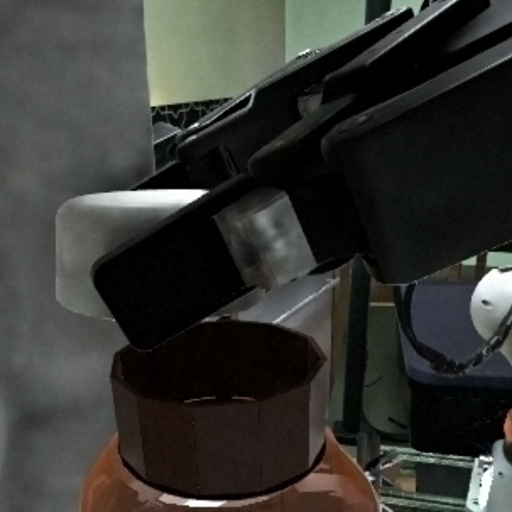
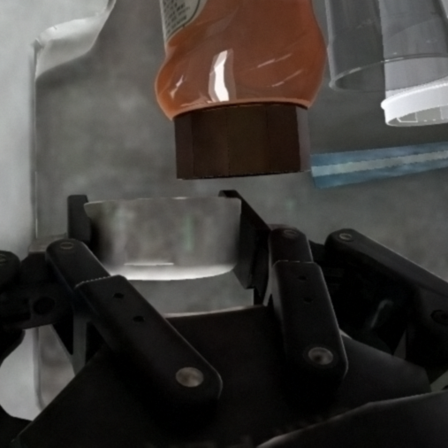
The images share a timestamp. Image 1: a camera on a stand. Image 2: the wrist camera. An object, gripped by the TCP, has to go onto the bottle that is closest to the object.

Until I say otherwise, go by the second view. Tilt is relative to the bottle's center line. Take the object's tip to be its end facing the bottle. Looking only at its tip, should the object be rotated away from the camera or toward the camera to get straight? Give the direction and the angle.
Toward the camera, 6°
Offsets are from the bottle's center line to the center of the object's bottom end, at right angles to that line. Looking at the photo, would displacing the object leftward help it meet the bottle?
No
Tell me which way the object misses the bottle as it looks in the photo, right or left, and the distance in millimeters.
Left, 28 millimeters
